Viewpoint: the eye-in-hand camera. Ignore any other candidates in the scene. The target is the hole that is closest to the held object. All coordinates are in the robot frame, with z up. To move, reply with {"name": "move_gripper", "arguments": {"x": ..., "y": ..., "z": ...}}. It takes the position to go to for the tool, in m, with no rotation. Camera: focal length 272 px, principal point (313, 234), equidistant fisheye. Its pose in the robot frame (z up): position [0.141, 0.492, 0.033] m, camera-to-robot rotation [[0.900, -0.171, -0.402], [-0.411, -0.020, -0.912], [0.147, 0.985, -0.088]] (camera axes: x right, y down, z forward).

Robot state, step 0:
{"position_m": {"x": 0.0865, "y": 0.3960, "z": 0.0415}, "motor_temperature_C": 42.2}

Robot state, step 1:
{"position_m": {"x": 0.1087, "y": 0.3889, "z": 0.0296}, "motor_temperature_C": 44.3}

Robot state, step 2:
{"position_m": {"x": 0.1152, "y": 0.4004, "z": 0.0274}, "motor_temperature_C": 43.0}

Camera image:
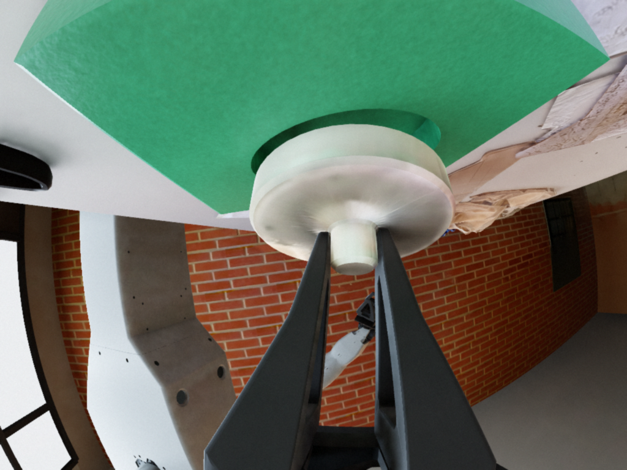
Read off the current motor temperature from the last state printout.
43.0 C

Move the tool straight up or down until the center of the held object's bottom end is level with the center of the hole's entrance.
{"name": "move_gripper", "arguments": {"x": 0.1152, "y": 0.4004, "z": 0.0128}}

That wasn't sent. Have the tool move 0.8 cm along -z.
{"name": "move_gripper", "arguments": {"x": 0.1152, "y": 0.4004, "z": 0.0194}}
